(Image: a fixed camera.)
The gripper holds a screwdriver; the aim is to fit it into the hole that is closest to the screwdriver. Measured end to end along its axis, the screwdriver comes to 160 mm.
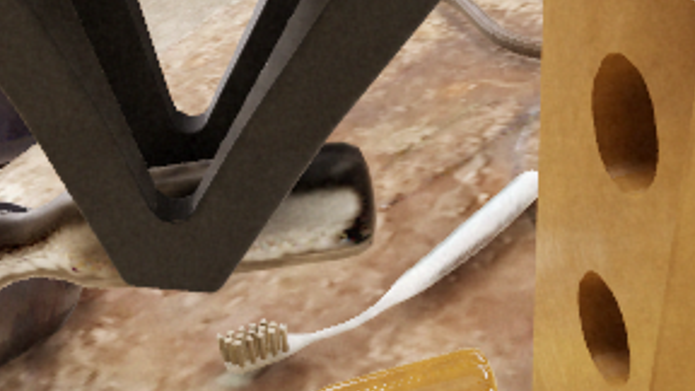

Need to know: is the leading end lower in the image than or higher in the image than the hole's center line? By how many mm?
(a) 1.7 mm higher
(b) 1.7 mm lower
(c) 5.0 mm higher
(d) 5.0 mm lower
b
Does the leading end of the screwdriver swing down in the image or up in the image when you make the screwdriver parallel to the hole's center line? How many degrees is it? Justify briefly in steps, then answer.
Leading end at [375, 195]
50 mm back along its center line: [56, 242]
If it were straight, that would be at [51, 270]
The difference has a component of 25.7 px up in the image
At about 6.56 px/mm, that's 25.7 / 6.56 = 3.9 mm
Its back end leans asin(3.9 / 50) = 4° that way, so its leading end points down in the image
=> Up, 4 degrees
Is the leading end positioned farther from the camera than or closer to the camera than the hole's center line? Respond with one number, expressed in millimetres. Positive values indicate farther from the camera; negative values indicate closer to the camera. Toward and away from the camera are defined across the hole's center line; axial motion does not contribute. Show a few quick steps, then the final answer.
Leading end at [375, 195], hole at [622, 127]
Gap along the axis ≈ 35.8 mm
Pushed straight in, it lands at [608, 142]
Its miss has a component of 16.3 px farther from the camera
Scale that way ≈ 2.82 px/mm
Offset = 16.3 / 2.82 = 5.8 mm
=> 5.8
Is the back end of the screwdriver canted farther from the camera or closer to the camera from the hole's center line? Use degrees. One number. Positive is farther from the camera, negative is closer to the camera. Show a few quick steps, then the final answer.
If it were straight, the screwdriver would be seen about 82° from end-on
It's seen about 89° from end-on
Its back end leans 89 - 82 = 7° farther from the camera, so its leading end points closer to the camera
=> 7
